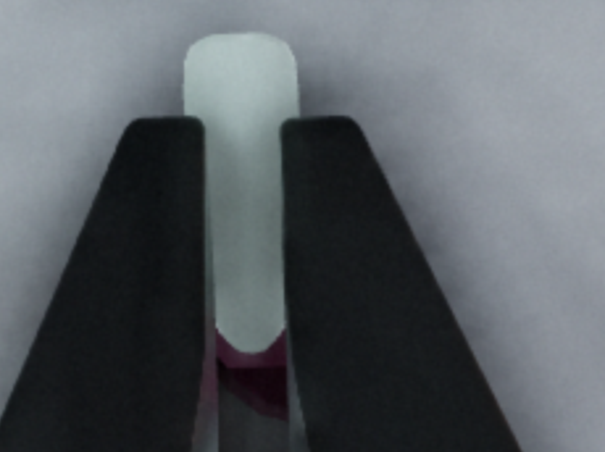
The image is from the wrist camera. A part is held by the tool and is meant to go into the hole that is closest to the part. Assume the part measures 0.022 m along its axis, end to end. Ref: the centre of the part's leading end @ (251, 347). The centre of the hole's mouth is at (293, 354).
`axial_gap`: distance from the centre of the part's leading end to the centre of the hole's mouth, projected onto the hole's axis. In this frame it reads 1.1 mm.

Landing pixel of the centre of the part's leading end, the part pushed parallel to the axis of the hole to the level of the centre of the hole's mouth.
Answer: (252, 353)
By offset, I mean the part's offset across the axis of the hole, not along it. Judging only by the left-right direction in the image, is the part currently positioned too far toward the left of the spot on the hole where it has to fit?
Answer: Yes
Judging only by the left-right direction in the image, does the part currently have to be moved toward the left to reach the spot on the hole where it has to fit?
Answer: No
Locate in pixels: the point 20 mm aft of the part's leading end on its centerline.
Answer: (239, 65)
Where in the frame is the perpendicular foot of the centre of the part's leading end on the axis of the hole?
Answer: (293, 348)
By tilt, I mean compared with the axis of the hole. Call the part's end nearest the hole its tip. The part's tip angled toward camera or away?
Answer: toward
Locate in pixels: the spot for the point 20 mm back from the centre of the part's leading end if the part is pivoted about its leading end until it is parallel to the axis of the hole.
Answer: (244, 203)
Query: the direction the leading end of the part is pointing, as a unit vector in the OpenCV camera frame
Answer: [0.06, 0.82, 0.57]
